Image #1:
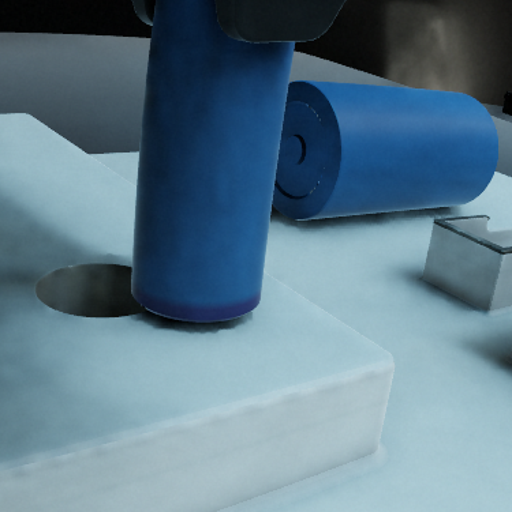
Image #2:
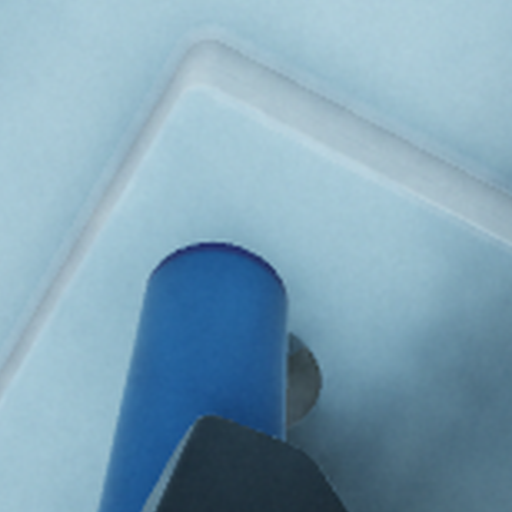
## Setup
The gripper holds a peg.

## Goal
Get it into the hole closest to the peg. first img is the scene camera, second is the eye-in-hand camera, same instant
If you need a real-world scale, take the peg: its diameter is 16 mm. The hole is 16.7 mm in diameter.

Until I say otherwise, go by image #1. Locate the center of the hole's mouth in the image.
(101, 287)

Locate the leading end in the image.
(195, 295)

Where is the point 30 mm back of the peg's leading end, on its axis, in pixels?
(221, 48)

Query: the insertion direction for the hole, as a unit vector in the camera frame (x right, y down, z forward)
[-0.19, 0.91, 0.38]

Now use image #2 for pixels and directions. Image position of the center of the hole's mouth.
(248, 380)

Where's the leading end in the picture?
(216, 300)

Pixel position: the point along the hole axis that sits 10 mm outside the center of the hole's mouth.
(244, 439)

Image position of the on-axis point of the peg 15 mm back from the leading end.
(205, 387)

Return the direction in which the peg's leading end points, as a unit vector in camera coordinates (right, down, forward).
[0.11, -0.47, 0.87]

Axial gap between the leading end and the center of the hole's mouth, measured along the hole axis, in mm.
1.2 mm

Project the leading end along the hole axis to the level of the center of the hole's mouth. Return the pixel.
(216, 294)

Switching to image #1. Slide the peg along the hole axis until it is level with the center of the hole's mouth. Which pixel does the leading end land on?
(195, 304)

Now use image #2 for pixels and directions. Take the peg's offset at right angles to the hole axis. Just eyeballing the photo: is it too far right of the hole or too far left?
It's too far left.

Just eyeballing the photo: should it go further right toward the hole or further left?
It should go further right.

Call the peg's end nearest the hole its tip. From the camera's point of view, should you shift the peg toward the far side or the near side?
The far side

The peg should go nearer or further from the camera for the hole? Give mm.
Further, 11.8 mm.

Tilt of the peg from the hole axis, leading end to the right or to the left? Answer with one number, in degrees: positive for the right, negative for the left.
0

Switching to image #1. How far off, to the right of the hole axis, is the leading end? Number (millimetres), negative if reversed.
12.0
